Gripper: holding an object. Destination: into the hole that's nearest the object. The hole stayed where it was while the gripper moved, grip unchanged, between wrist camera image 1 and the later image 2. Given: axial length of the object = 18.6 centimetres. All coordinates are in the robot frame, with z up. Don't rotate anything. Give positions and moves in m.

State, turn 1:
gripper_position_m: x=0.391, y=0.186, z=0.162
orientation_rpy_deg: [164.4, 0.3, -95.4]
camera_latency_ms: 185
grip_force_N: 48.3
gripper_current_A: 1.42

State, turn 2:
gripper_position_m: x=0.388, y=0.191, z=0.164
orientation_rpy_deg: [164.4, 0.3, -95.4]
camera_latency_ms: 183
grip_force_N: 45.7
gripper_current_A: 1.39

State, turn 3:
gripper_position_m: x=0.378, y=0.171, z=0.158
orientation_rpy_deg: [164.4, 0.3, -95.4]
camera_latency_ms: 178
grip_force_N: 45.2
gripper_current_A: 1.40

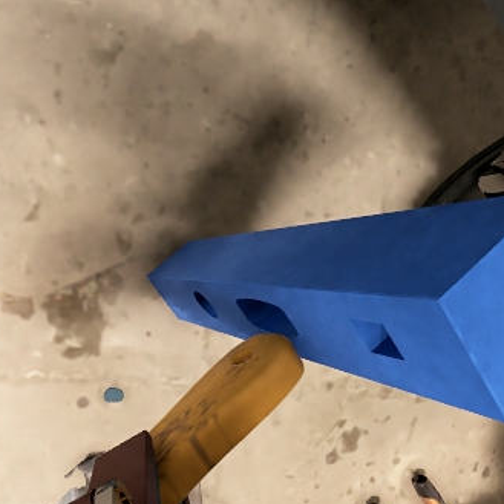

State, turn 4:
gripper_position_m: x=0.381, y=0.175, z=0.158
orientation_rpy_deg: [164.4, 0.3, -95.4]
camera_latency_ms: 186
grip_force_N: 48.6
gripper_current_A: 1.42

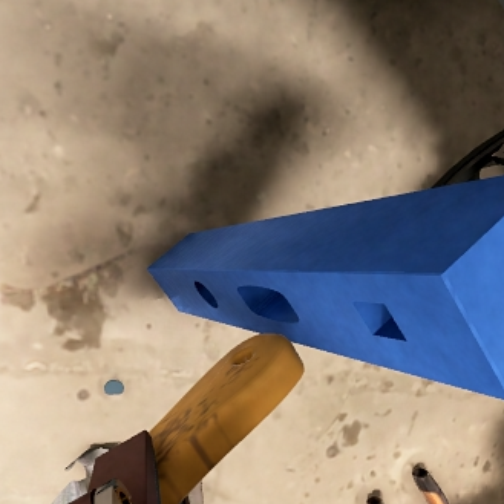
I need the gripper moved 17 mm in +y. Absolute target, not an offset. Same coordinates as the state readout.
x=0.381, y=0.192, z=0.158
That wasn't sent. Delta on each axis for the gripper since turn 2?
x=-0.007, y=-0.016, z=-0.006
